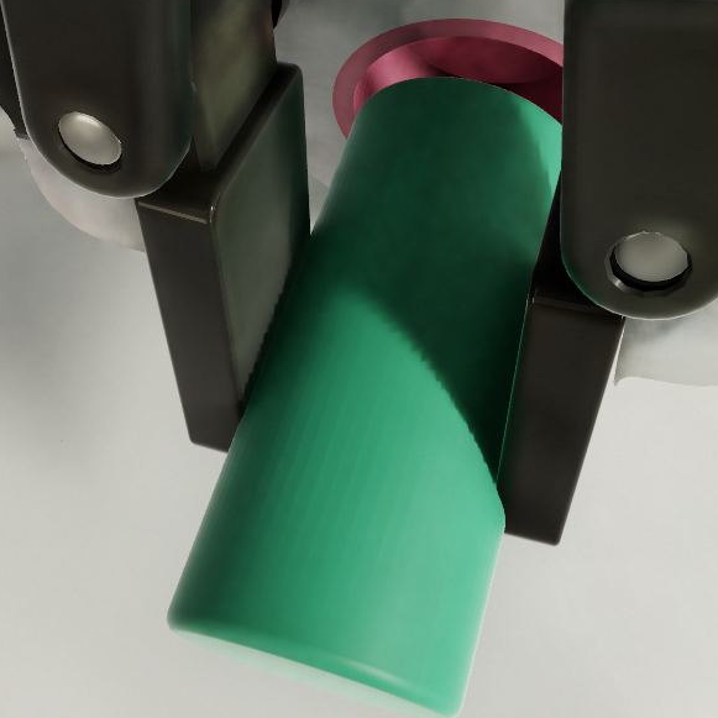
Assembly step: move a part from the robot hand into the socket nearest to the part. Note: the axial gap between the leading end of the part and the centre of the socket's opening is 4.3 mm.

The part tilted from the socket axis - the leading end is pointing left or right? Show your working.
Leading end at (469, 152)
50 mm back along its center line: (345, 556)
If it were straight, that would be at (400, 568)
The difference has a component of 57.2 px left
At about 10.26 px/mm, that's 57.2 / 10.26 = 5.6 mm
Its rear end leans asin(5.6 / 50) = 6° that way, so its leading end points right
So: Right
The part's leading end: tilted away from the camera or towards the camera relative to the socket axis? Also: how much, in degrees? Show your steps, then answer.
If it were straight, the part would be seen about 54° from end-on
It's seen about 55° from end-on
Its rear end leans 55 - 54 = 1° away from the camera, so its leading end points towards the camera
So: Towards, 1°
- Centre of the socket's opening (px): (474, 123)
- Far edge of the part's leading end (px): (459, 214)
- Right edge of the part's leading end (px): (586, 182)
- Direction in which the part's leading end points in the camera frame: [0.28, -0.85, 0.44]
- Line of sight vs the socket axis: 52°
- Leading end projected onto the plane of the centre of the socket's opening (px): (474, 124)
